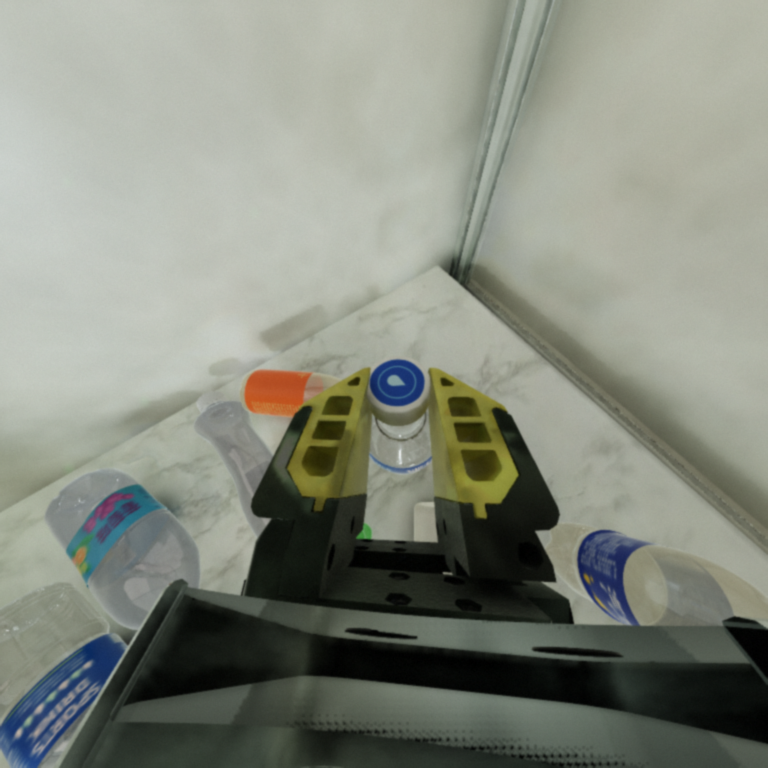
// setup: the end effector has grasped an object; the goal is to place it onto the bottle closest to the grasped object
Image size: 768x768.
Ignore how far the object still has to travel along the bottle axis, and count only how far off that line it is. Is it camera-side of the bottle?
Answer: No.
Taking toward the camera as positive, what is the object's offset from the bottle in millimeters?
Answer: -2.7 mm
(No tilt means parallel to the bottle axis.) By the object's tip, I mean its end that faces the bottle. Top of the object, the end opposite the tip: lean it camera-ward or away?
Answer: Camera-ward
